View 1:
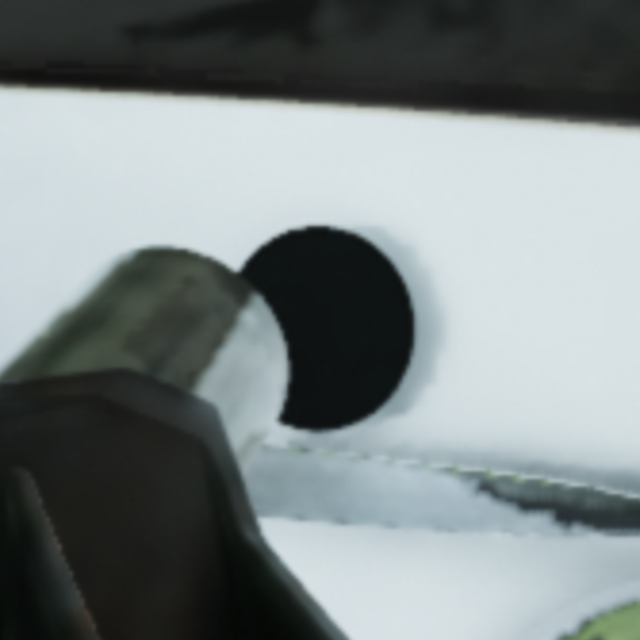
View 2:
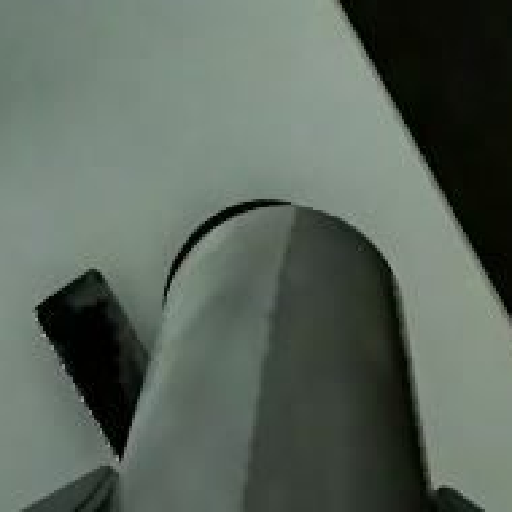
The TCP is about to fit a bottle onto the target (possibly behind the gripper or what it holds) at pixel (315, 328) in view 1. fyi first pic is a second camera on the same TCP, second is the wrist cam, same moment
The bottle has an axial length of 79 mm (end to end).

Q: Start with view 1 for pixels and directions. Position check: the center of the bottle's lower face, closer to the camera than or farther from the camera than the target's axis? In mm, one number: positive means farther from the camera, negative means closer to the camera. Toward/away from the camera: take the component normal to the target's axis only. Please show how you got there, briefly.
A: Leading end at (171, 361), target at (315, 328)
Gap along the axis ≈ 43.7 mm
Pushed straight on, it lands at (298, 352)
Its miss has a component of 17.8 px farther from the camera
Scale that way ≈ 5.81 px/mm
Offset = 17.8 / 5.81 = 3.1 mm
Final answer: 3.1
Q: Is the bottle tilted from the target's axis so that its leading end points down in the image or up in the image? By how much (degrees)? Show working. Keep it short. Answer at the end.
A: Leading end at (171, 361)
10 mm back along its center line: (148, 389)
If it were straight, that would be at (135, 363)
The difference has a component of 27.1 px down in the image
At about 7.85 px/mm, that's 27.1 / 7.85 = 3.5 mm
Its back end leans asin(3.5 / 10) = 20° that way, so its leading end points up in the image
Final answer: Up, 20°
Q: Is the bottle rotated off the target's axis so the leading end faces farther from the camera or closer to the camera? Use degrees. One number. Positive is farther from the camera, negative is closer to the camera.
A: 8
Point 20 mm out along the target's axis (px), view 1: (263, 330)
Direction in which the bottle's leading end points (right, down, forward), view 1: [0.18, -0.34, 0.92]
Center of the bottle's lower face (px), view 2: (284, 327)
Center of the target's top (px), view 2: (264, 306)
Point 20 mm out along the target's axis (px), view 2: (287, 315)
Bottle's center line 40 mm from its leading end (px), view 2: (275, 488)
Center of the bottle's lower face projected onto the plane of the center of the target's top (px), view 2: (235, 306)
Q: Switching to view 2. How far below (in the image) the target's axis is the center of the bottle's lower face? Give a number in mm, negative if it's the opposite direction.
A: -0.1
